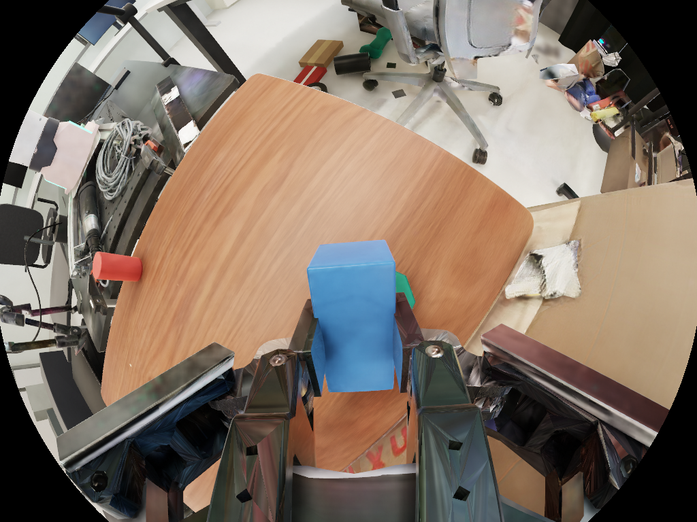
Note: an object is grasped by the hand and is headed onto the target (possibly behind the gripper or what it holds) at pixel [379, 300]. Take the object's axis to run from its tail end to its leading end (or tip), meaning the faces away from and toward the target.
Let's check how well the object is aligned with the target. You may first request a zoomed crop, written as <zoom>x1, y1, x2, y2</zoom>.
<zoom>250, 170, 470, 390</zoom>
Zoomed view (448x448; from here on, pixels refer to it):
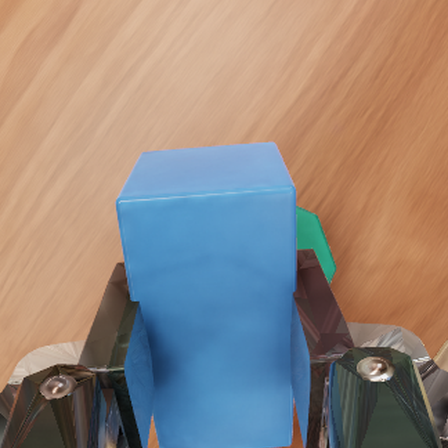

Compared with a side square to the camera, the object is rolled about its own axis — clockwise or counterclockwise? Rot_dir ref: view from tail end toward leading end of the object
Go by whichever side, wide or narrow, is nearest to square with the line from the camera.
counterclockwise

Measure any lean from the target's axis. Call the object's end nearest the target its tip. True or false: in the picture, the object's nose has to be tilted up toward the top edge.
False

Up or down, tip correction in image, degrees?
Down 24°

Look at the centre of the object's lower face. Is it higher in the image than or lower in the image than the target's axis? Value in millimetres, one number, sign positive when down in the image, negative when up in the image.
0

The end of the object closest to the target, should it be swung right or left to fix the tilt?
It should be swung right.
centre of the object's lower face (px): (217, 270)
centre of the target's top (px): (263, 265)
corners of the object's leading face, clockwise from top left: (139, 150), (276, 140), (280, 364), (169, 371)
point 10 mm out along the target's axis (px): (261, 268)
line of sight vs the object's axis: 29°
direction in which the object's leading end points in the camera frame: [0.03, -0.32, 0.95]
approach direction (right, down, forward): [0.17, 0.09, 0.98]

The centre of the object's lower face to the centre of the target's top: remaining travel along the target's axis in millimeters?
Can't tell exactly from nearly end-on: roughly 14 to 29 mm. A side view would settle it.
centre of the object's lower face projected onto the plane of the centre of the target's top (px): (226, 264)
